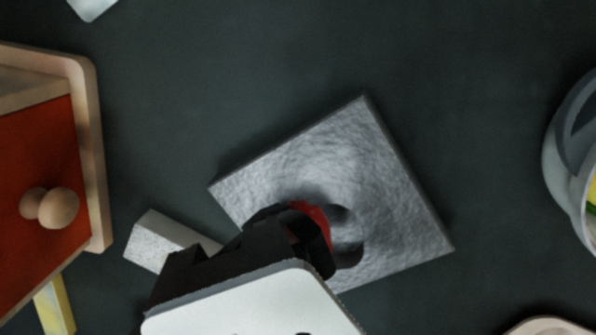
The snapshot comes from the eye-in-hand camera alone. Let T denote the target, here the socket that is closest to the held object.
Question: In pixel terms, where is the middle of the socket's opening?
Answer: (323, 239)
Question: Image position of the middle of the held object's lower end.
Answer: (291, 236)
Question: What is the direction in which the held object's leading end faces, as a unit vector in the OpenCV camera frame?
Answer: [0.02, -0.44, 0.90]
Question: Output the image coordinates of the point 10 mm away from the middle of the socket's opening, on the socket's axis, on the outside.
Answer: (322, 249)
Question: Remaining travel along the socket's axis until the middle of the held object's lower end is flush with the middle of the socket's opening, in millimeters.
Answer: 9.8 mm
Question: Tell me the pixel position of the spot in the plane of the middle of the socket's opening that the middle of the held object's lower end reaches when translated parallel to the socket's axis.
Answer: (293, 227)
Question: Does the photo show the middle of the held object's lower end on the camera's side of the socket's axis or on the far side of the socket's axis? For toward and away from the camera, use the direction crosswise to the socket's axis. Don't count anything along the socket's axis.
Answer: camera's side
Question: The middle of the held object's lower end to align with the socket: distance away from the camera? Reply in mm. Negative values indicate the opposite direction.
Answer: +4.2
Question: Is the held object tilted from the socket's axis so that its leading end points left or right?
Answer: left
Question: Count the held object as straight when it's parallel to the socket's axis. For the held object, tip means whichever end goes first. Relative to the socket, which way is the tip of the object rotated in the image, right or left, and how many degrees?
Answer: Left, 7 degrees
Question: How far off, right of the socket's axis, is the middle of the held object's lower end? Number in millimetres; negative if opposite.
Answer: -20.3
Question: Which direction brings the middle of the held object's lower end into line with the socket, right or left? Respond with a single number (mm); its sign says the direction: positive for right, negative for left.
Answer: +20.3
